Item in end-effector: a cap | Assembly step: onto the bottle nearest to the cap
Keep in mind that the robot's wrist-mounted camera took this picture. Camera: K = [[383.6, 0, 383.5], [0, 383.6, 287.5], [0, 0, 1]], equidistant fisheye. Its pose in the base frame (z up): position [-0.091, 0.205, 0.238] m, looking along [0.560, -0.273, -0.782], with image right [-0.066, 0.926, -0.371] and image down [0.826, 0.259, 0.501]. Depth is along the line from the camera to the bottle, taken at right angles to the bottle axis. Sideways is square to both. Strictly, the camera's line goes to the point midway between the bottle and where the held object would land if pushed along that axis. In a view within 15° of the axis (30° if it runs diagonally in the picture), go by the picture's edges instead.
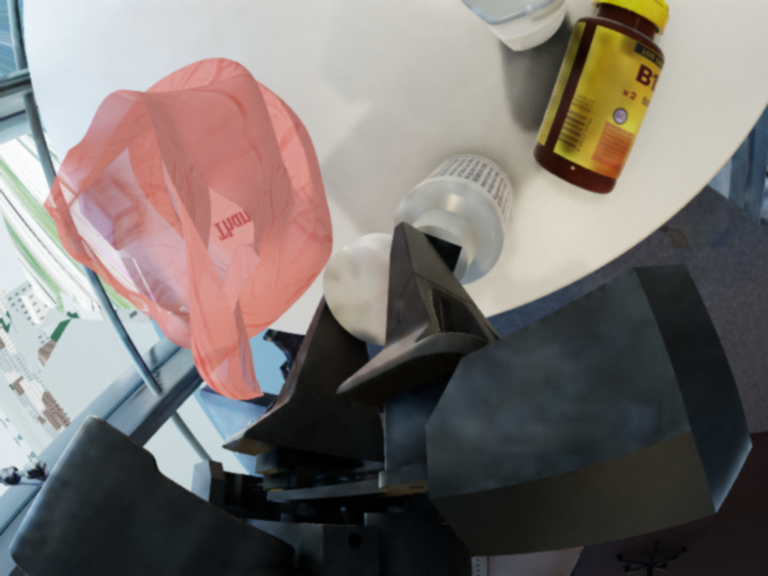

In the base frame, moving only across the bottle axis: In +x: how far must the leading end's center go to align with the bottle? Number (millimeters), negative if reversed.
1
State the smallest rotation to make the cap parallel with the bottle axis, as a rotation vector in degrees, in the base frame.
[-6, 3, 0]
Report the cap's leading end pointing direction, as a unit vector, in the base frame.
[0.06, 0.10, -0.99]
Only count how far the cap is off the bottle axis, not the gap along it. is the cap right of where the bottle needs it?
no
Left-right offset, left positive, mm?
10 mm
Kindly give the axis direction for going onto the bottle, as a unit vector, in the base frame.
[0.00, 0.00, -1.00]
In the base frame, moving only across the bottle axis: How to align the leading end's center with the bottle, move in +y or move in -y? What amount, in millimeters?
11 mm +y
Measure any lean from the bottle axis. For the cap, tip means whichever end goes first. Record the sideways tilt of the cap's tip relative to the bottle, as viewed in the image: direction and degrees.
Right, 6.5°
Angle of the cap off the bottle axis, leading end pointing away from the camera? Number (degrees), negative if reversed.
0.9
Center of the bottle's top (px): (432, 258)
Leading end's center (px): (386, 282)
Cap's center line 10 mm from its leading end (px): (373, 293)
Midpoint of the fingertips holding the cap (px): (370, 263)
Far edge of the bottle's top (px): (415, 282)
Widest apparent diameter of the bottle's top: 72 px
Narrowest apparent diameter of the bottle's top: 61 px
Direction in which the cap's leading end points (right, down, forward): [0.45, -0.42, 0.78]
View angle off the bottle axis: 30.9°
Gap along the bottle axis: 27 mm
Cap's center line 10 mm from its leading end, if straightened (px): (376, 295)
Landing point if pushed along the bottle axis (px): (409, 251)
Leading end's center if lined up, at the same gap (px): (413, 290)
